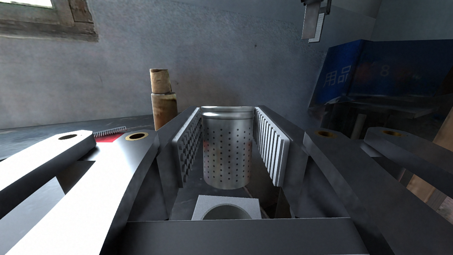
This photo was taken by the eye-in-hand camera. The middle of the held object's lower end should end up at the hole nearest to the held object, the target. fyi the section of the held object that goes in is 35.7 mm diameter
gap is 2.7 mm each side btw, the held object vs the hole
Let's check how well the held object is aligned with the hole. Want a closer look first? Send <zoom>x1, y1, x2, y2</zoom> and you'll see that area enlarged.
<zoom>90, 5, 340, 255</zoom>
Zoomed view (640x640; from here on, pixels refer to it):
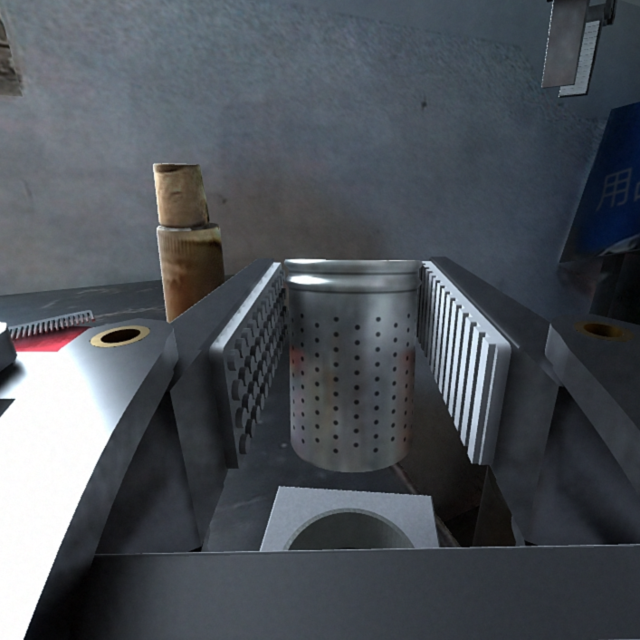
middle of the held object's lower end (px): (351, 442)
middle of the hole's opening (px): (349, 570)
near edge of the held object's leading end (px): (350, 476)
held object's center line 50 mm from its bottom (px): (353, 273)
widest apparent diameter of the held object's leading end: 120 px
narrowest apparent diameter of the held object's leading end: 58 px
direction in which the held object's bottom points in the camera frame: [-0.01, 0.99, 0.14]
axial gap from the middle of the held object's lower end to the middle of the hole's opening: 37 mm
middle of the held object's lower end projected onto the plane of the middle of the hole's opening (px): (349, 531)
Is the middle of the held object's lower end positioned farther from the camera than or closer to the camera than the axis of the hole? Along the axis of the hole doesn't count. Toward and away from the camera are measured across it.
farther
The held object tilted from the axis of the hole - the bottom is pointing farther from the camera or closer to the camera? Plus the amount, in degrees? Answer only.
closer, 14 degrees
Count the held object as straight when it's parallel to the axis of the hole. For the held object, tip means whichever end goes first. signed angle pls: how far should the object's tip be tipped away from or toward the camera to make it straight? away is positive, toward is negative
+14°
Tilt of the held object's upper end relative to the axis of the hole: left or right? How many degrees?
left, 1 degree
